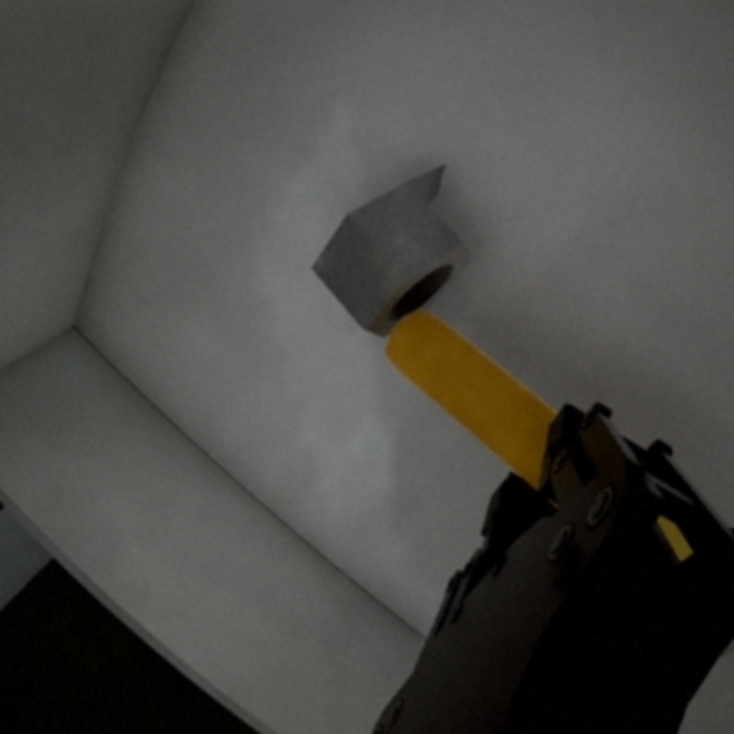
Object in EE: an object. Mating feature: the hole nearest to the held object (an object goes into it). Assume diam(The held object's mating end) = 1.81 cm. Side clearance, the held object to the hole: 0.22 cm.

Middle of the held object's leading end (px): (399, 328)
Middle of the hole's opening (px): (421, 293)
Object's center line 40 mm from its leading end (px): (515, 424)
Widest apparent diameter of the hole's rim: 84 px
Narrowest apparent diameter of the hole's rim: 21 px
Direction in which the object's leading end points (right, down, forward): [-0.76, -0.64, 0.11]
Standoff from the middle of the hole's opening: 3.4 mm
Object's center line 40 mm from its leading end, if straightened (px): (497, 443)

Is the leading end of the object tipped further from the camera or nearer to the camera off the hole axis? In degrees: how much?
Further, 3°

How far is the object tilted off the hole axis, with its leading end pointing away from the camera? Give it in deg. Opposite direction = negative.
3

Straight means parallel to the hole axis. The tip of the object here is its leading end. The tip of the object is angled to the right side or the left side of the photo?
It is angled to the left side.

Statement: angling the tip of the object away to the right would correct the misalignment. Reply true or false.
true
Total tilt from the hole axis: 10°
